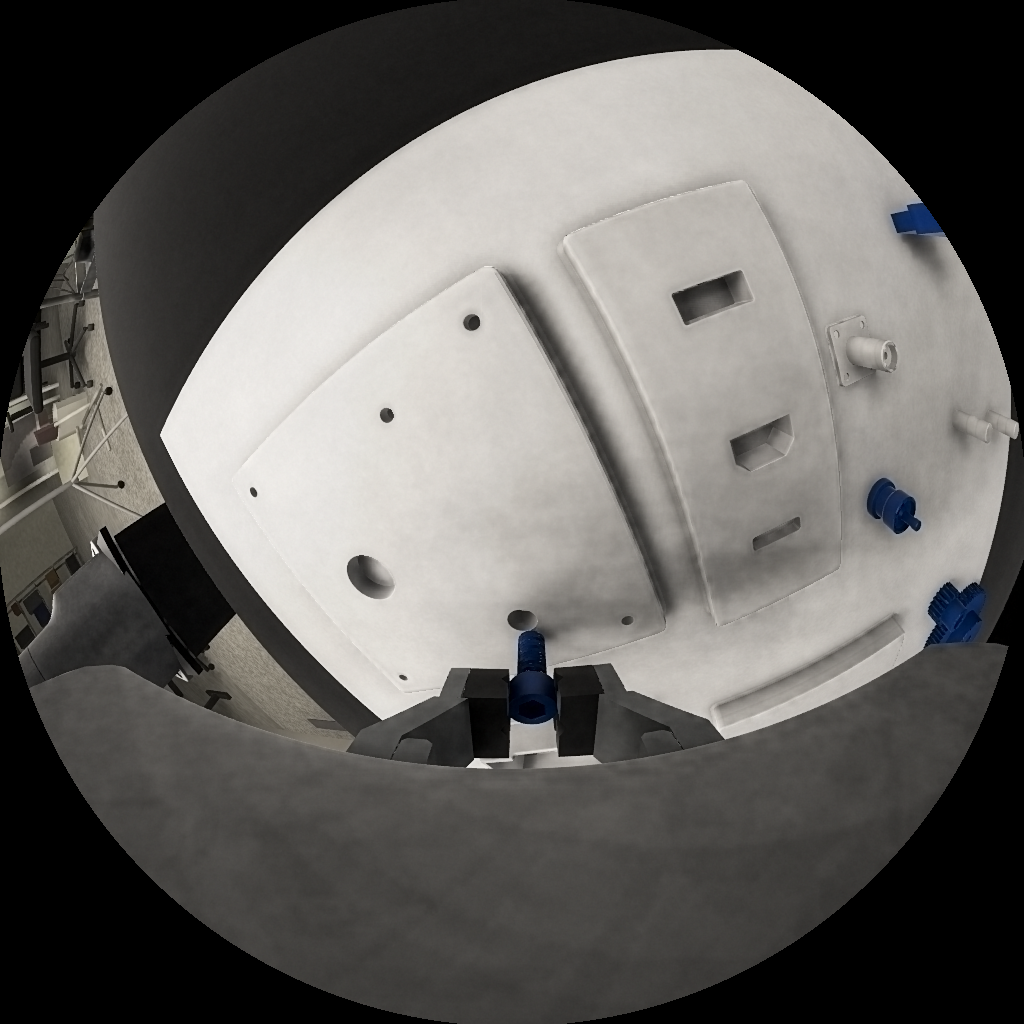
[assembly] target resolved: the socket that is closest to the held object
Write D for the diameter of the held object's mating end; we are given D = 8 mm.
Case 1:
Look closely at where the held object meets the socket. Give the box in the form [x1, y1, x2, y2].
[460, 570, 620, 730]
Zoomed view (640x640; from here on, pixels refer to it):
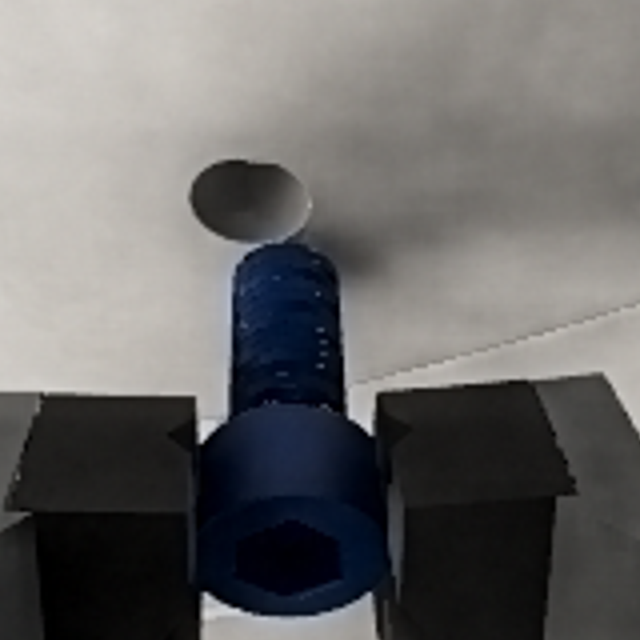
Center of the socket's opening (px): [249, 203]
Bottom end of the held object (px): [285, 279]
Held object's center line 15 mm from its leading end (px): [287, 414]
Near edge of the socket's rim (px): [255, 160]
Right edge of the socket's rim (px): [308, 211]
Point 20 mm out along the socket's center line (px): [215, 409]
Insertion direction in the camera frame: [0.13, -0.44, 0.89]
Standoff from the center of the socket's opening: 3 mm
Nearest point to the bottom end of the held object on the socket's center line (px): [245, 227]
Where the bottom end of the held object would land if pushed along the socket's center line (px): [288, 254]
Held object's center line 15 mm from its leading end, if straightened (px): [264, 433]

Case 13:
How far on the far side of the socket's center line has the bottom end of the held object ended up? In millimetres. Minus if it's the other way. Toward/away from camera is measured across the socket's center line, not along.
5

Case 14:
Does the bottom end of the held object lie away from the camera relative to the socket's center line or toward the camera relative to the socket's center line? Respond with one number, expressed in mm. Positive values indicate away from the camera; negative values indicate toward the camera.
5

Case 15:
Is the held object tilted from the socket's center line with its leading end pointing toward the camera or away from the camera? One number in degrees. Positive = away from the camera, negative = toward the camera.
9

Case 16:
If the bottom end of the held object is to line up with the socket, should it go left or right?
Left

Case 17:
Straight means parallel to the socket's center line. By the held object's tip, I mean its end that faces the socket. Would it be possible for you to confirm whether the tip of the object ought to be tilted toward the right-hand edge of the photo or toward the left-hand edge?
It ought to be tilted toward the right-hand edge.
